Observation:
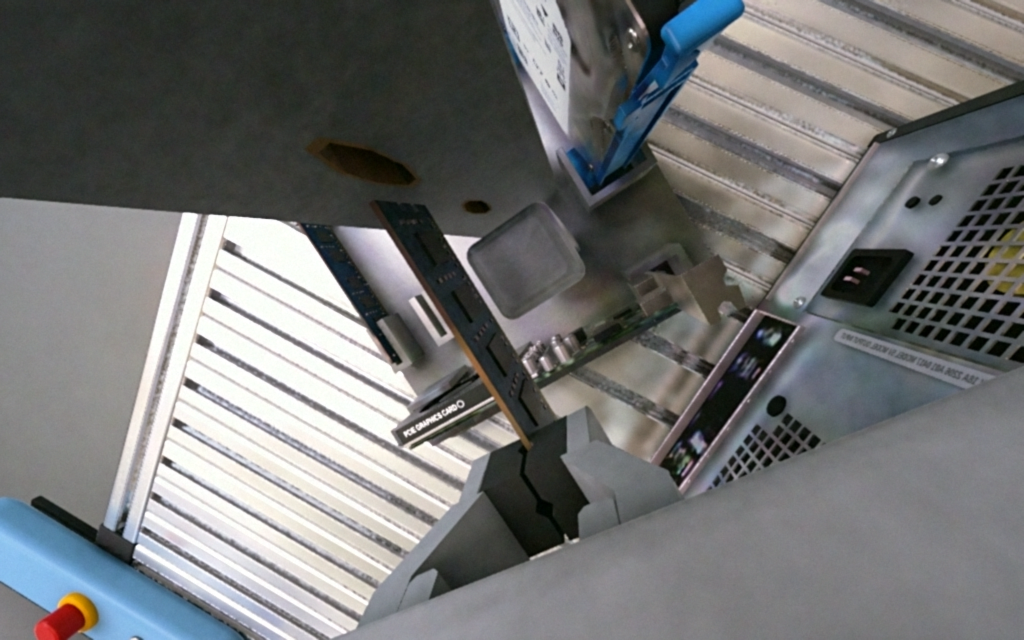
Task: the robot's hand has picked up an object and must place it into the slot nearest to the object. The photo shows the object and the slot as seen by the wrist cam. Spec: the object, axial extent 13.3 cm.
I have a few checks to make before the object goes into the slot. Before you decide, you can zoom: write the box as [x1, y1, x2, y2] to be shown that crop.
[170, 80, 680, 590]
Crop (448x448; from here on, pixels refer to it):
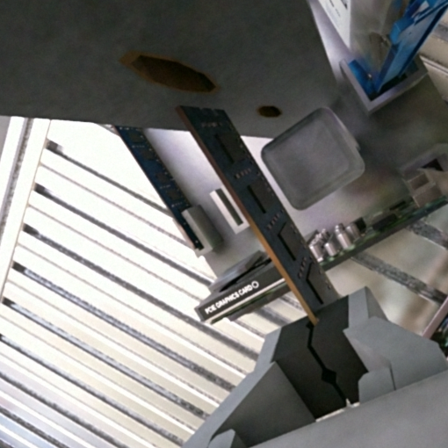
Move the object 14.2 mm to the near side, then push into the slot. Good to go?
Not yet. Tilt the object's rear end 5.0° to the near side, pivoting on its leading end. Then make that move, and push it straight in.
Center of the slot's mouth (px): (181, 78)
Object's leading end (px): (203, 109)
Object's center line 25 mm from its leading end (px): (254, 190)
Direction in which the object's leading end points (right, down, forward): [-0.52, -0.84, -0.15]
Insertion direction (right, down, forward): [-0.53, -0.84, -0.07]
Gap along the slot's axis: 3.6 mm
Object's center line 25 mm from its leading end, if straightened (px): (254, 189)
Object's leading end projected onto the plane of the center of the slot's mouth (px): (195, 97)
